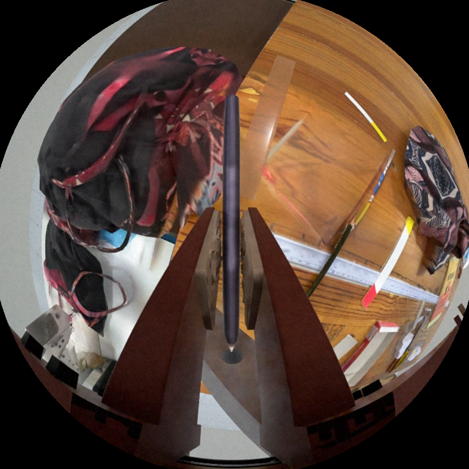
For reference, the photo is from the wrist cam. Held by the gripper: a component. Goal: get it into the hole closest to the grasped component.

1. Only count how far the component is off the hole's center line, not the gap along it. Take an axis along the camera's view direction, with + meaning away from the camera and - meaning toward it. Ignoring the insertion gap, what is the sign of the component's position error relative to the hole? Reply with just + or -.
+
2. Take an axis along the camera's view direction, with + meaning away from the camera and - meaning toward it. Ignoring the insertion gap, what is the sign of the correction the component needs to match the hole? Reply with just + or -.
-
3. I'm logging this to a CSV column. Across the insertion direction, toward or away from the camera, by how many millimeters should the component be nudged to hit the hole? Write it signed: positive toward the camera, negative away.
2.8
